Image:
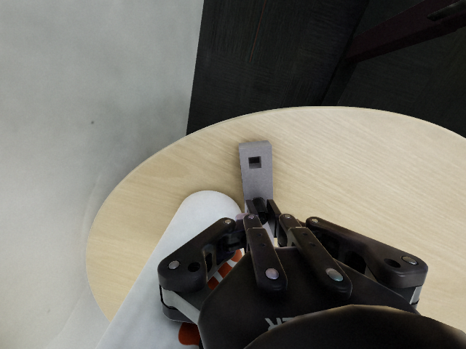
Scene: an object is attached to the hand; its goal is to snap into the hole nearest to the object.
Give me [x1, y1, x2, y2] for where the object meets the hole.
[200, 150, 300, 250]
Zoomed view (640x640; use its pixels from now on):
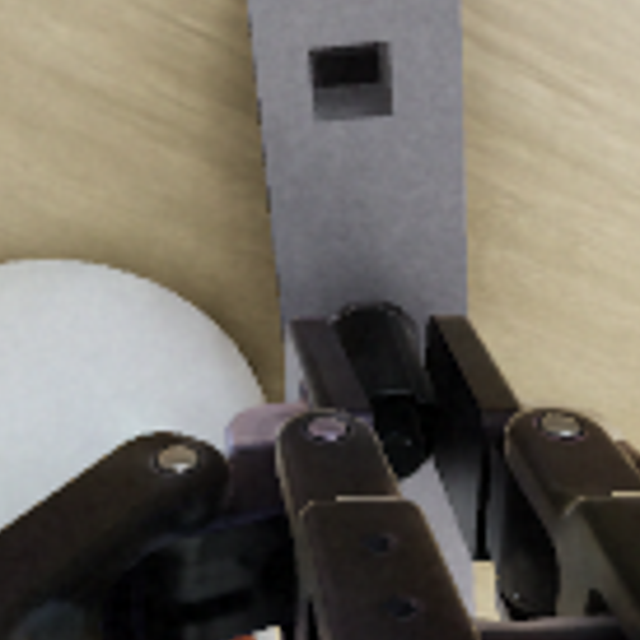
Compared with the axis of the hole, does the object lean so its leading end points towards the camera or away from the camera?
towards
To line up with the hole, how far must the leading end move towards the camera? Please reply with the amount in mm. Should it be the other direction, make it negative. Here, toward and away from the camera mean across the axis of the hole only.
-4.0
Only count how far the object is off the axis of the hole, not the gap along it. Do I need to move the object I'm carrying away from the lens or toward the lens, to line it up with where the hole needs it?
I need to move it away from the lens.
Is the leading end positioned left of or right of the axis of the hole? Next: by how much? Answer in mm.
0.5 mm left
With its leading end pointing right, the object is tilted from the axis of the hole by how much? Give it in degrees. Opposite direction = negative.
-2
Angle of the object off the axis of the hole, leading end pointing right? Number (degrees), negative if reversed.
-2
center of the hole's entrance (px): [369, 343]
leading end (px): [366, 341]
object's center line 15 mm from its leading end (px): [379, 401]
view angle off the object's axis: 41°
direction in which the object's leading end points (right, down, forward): [-0.02, -0.50, 0.87]
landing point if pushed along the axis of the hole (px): [363, 325]
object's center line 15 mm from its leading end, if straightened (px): [375, 393]
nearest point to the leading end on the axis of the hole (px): [372, 359]
